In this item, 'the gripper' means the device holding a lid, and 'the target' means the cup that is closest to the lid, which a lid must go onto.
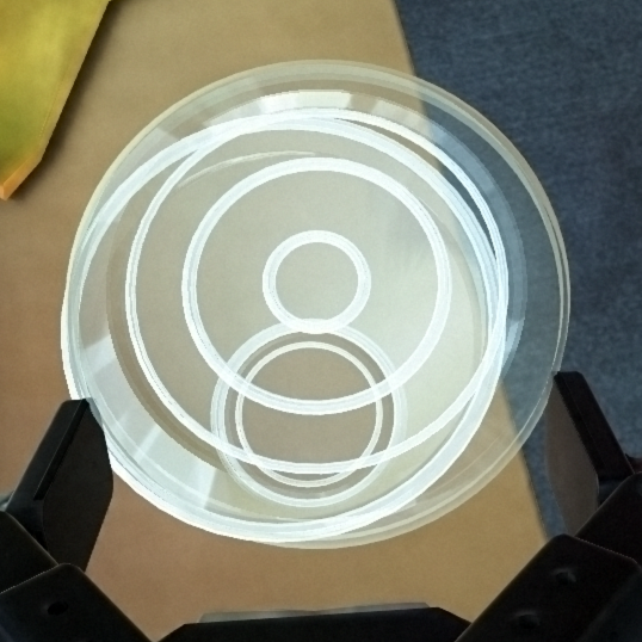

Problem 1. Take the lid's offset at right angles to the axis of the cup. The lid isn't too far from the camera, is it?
No, it isn't.
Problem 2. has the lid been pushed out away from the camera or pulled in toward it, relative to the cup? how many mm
pulled in toward the camera, 1.8 mm
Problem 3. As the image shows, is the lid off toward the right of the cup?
Yes
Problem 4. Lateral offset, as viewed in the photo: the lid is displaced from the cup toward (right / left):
Right
